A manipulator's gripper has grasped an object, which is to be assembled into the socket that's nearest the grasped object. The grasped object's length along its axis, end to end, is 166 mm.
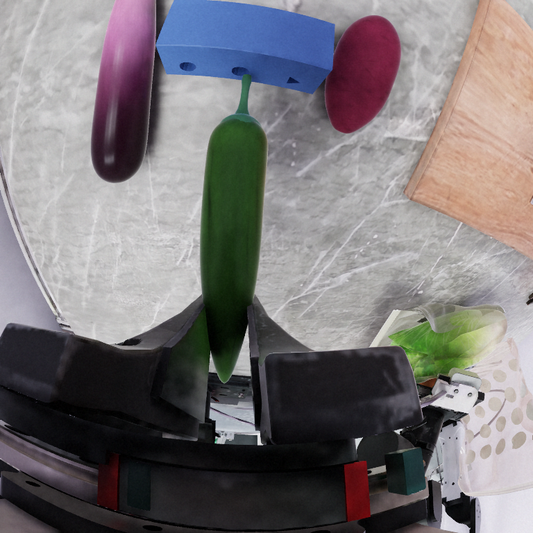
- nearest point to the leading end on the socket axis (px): [239, 74]
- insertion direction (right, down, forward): [0.13, -0.98, -0.16]
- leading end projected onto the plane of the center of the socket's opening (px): [247, 72]
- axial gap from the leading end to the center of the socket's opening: 2 mm
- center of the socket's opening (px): [240, 71]
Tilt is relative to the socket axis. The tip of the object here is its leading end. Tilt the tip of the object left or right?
Right
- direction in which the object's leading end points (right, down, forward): [0.08, -0.98, -0.18]
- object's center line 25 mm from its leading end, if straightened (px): [239, 119]
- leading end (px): [247, 76]
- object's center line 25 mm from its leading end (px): [242, 120]
